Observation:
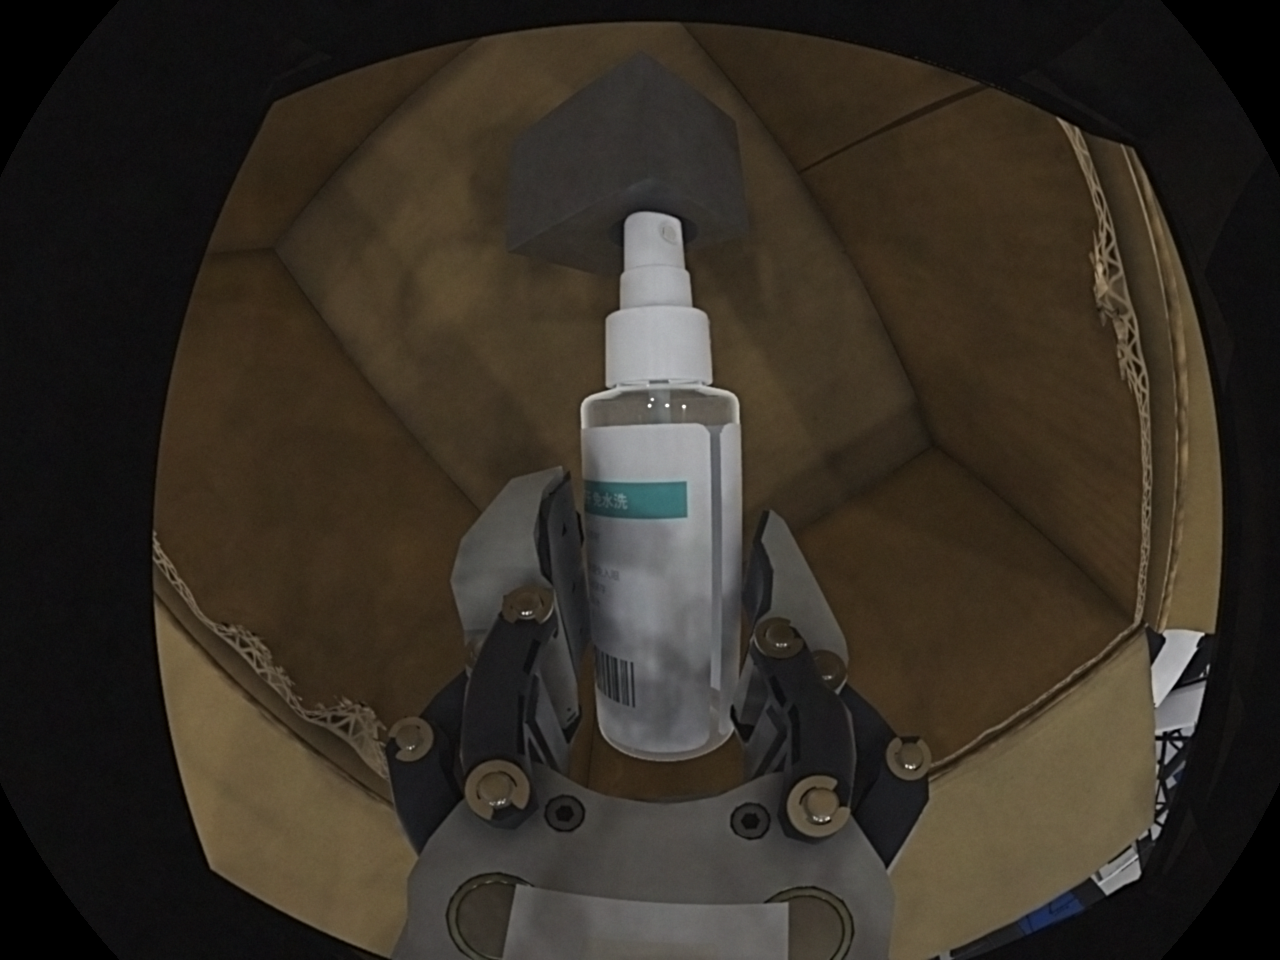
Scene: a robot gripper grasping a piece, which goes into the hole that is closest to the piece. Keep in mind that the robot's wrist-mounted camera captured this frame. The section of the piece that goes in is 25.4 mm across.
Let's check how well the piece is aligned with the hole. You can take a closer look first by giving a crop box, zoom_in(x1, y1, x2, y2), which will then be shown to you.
zoom_in(330, 100, 890, 660)
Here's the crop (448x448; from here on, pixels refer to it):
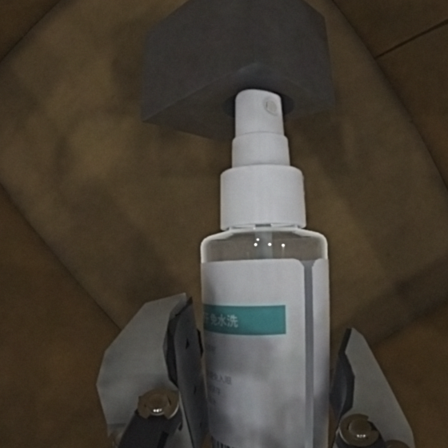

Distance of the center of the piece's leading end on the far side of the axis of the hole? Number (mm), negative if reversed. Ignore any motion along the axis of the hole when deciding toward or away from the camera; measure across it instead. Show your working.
Leading end at (258, 96), hole at (258, 106)
Gap along the axis ≈ 3.0 mm
Pushed straight in, it lands at (257, 88)
Its miss has a component of 17.8 px towards the camera
Scale that way ≈ 1.2 px/mm
Offset = 17.8 / 1.2 = 14.8 mm
Final answer: -14.8

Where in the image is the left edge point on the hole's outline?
(221, 108)

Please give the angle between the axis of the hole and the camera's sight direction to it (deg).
65°

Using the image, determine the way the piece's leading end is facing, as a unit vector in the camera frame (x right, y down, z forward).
[-0.03, -1.00, -0.09]

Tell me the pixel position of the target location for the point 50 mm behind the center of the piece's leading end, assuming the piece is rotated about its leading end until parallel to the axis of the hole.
(264, 244)

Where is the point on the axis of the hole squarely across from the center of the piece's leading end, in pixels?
(258, 113)
